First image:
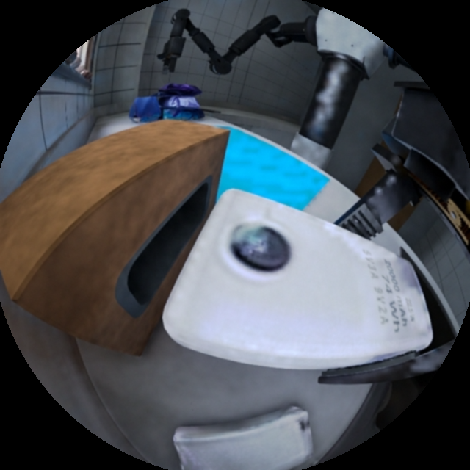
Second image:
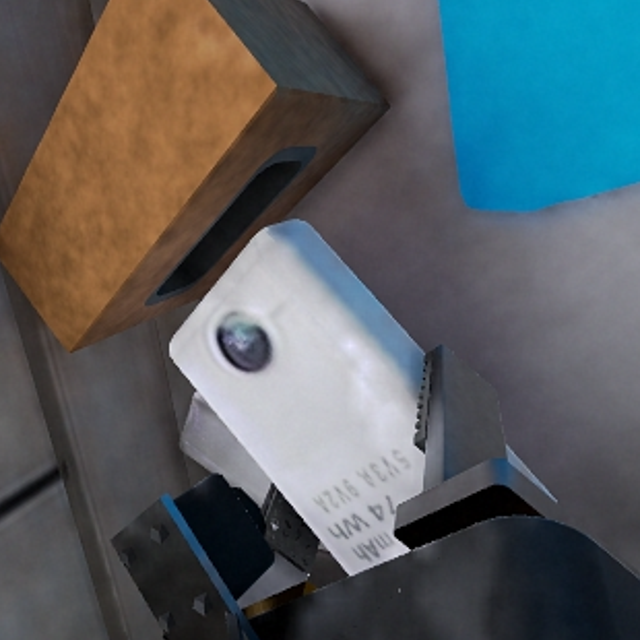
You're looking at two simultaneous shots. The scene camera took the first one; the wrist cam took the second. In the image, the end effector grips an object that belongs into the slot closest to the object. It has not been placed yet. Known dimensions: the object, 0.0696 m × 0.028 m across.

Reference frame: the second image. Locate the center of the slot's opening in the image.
[225, 233]
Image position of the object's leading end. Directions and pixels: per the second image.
[225, 282]
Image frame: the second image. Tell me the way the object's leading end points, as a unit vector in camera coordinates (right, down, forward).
[-0.65, -0.76, 0.11]
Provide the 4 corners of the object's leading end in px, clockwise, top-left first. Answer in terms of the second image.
[259, 224], [293, 214], [200, 325], [164, 343]
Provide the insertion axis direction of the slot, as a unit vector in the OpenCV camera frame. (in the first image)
[-0.94, -0.35, 0.04]
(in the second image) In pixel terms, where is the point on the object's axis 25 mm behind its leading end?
[271, 336]
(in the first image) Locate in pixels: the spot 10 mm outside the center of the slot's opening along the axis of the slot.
[196, 242]
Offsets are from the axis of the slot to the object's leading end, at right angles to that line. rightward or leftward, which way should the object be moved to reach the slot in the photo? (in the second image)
rightward
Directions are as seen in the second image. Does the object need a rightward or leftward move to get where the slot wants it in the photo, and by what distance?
Rightward, 10.7 mm
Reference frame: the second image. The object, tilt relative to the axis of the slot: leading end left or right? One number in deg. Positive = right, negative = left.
-3
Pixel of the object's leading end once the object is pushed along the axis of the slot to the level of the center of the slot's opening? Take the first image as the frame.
[166, 238]
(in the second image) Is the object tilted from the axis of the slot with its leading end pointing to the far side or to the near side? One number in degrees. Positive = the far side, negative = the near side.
+2
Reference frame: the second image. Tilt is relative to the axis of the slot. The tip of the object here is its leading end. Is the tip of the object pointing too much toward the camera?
No
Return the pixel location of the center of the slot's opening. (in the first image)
[177, 235]
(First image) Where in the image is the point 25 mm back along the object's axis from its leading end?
[257, 270]
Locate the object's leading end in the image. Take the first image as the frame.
[196, 250]
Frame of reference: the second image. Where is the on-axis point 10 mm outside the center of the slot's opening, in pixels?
[242, 255]
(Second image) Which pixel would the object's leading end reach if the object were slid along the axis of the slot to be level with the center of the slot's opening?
[201, 251]
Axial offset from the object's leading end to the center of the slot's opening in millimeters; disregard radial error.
13.9 mm
